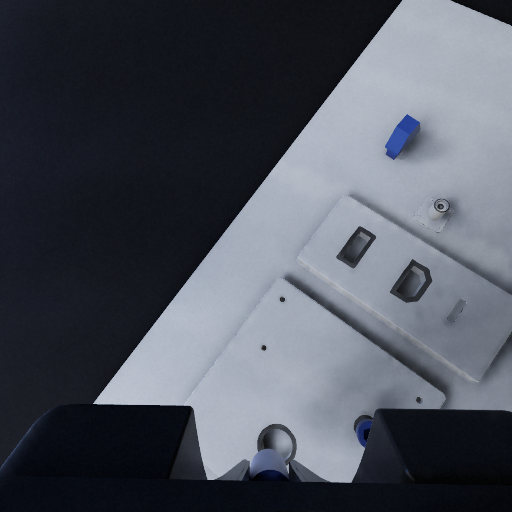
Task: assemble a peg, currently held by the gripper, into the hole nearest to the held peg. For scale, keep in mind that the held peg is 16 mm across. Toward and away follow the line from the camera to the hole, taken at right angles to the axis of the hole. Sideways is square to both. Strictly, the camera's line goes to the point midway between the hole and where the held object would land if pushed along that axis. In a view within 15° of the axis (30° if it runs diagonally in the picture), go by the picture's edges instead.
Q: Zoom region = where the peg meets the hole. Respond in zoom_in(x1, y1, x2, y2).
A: zoom_in(190, 390, 310, 510)
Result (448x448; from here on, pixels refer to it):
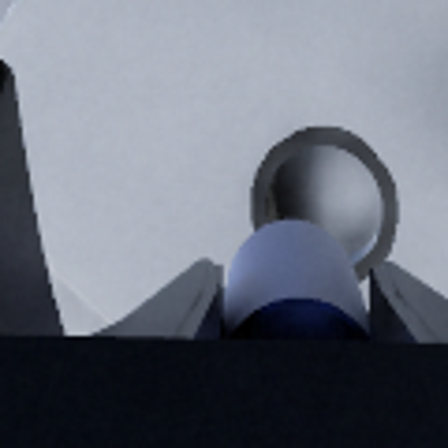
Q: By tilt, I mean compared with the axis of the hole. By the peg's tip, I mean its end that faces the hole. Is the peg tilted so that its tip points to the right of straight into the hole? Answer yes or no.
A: no
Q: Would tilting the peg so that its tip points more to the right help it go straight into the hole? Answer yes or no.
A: yes
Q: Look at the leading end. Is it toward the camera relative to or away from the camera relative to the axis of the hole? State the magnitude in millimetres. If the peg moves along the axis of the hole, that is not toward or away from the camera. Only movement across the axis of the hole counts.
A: away, 1 mm
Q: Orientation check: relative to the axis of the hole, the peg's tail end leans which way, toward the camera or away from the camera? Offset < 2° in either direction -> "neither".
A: toward
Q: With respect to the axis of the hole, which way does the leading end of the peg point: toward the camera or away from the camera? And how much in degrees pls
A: away, 9°
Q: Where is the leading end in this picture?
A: [291, 292]
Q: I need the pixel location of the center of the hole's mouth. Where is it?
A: [324, 208]
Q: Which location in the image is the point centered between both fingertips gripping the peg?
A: [287, 297]
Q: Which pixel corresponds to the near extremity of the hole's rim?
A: [347, 151]
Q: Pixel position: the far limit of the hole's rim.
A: [300, 266]
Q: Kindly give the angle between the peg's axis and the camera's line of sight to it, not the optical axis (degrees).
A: 10°
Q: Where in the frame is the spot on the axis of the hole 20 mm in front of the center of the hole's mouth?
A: [308, 248]
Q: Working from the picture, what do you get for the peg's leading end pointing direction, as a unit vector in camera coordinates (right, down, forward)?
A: [0.01, 0.34, 0.94]
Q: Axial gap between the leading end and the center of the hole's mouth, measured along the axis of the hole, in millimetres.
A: 36 mm
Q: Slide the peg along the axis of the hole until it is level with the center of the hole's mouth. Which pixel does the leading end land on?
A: [323, 213]
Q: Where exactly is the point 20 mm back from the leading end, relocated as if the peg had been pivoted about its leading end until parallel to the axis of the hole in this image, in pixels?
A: [267, 352]
